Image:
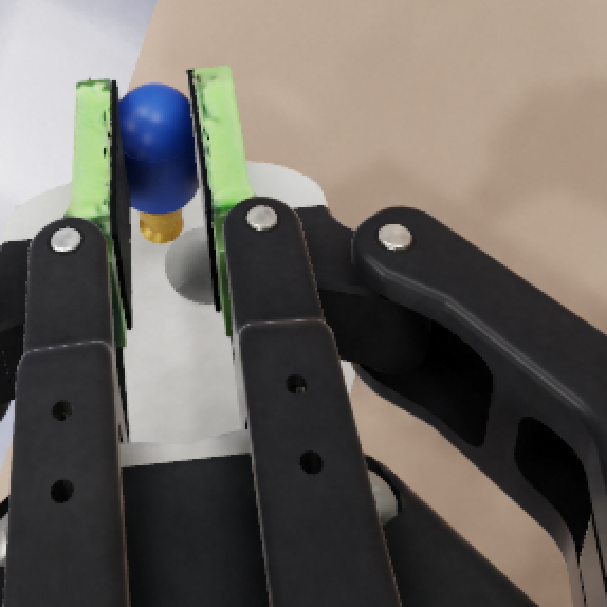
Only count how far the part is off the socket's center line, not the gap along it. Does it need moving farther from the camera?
No.
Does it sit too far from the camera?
Yes.
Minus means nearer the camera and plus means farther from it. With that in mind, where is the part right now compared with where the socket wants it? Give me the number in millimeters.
+1 mm
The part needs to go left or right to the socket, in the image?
Right
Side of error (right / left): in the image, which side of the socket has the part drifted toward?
Left
